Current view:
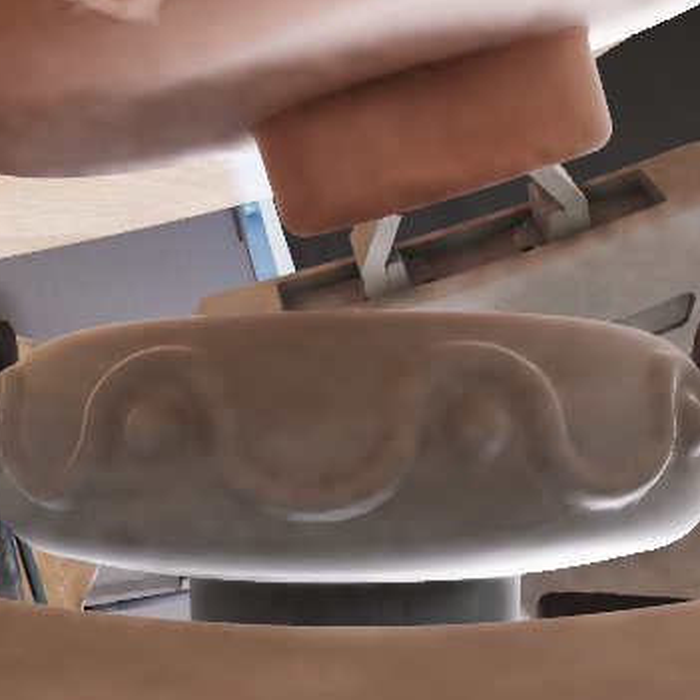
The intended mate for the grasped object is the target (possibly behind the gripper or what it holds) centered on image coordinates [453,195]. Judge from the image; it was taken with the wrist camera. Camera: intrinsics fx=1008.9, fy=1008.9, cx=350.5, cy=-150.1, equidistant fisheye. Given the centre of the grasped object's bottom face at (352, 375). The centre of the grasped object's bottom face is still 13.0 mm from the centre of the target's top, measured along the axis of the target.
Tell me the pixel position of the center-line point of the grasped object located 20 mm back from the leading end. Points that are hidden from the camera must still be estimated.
(354, 600)

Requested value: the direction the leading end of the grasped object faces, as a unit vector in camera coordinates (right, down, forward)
[-0.01, -0.77, 0.64]

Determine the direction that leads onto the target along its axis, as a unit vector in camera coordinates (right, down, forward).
[-0.27, -0.90, 0.34]

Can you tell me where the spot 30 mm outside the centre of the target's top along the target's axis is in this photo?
(561, 551)

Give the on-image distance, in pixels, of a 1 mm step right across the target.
13.3

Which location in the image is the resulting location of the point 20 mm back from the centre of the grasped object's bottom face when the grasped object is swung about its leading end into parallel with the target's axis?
(415, 577)

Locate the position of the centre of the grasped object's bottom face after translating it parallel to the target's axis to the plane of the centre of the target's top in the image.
(311, 234)

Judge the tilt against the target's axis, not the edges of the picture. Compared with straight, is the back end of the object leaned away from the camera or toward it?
Toward the camera

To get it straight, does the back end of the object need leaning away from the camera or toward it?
Away from the camera

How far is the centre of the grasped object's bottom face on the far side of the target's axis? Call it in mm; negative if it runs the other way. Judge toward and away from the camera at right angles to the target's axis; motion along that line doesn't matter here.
+11.7

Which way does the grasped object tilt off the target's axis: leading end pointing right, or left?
right

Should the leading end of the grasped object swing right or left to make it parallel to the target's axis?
left
